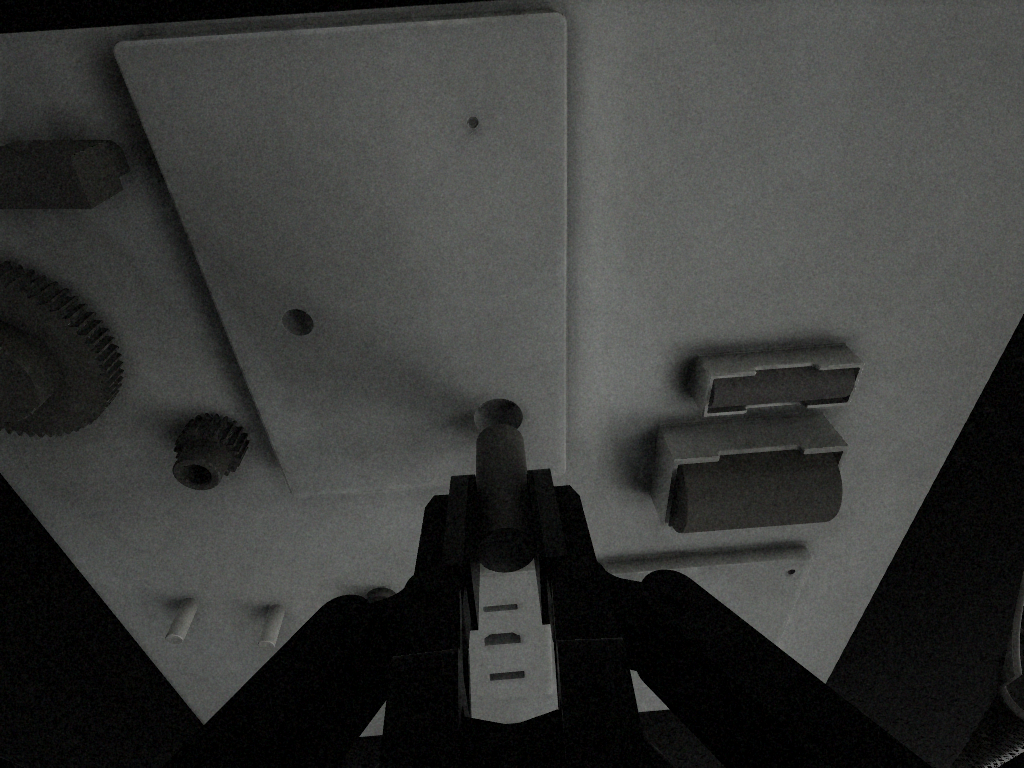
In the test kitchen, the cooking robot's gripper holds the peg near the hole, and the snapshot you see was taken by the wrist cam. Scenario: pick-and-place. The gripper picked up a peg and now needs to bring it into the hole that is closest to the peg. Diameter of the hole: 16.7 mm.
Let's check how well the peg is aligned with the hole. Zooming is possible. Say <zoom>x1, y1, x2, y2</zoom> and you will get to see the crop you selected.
<zoom>360, 360, 630, 630</zoom>
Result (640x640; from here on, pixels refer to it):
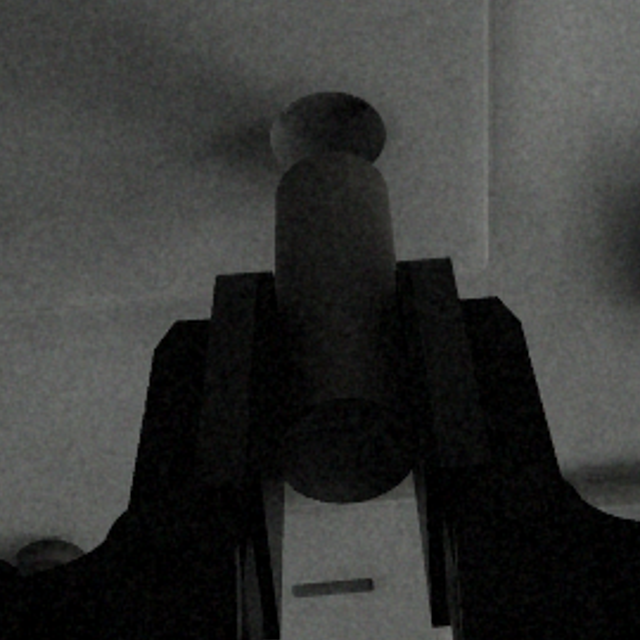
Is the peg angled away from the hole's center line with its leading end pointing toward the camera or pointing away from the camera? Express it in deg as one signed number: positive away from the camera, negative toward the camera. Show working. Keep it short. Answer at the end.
If it were straight, the peg would be seen about 42° from end-on
It's seen about 35° from end-on
Its tail end leans 42 - 35 = 7° toward the camera, so its leading end points away from the camera
Final answer: 7
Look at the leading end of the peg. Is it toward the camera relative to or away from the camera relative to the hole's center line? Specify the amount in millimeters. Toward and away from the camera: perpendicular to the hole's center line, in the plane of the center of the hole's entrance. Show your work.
Leading end at [332, 196], hole at [328, 137]
Gap along the axis ≈ 11.1 mm
Pushed straight in, it lands at [329, 147]
Its miss has a component of 9.4 px away from the camera
Scale that way ≈ 5.22 px/mm
Offset = 9.4 / 5.22 = 1.8 mm
Final answer: away, 1.8 mm
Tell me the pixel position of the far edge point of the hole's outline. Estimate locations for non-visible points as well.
[330, 181]
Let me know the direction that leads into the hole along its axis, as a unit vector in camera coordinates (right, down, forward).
[-0.06, -0.58, 0.81]
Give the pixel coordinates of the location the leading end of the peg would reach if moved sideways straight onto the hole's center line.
[331, 187]
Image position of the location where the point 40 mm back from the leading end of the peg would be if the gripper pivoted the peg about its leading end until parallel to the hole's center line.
[346, 421]
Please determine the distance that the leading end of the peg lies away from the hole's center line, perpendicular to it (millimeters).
1.8 mm
